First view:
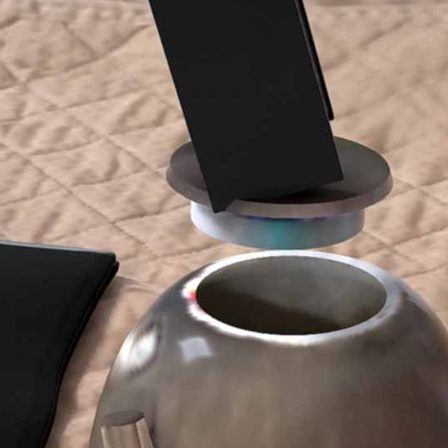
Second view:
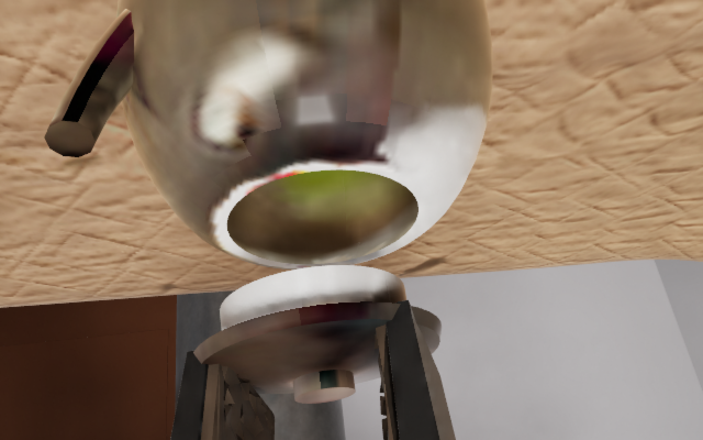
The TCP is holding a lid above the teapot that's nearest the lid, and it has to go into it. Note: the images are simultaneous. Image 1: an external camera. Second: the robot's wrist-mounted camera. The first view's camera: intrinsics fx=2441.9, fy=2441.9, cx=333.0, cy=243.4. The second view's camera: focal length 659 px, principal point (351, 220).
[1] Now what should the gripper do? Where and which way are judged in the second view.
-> Shift the lid 4 mm right and 2 mm away from the camera. Then push it straight in.
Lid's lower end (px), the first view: (277, 217)
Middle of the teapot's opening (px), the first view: (291, 294)
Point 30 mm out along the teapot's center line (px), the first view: (292, 158)
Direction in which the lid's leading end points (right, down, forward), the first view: [-0.05, 0.93, 0.37]
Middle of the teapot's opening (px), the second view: (323, 222)
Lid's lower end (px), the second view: (313, 303)
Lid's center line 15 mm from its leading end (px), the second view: (323, 381)
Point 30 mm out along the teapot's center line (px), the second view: (338, 364)
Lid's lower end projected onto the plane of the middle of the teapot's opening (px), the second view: (305, 219)
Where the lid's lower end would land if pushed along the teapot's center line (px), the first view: (277, 300)

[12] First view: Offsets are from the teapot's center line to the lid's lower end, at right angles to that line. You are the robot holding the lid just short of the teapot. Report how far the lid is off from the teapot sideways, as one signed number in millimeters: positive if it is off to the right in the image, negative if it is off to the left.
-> -3 mm
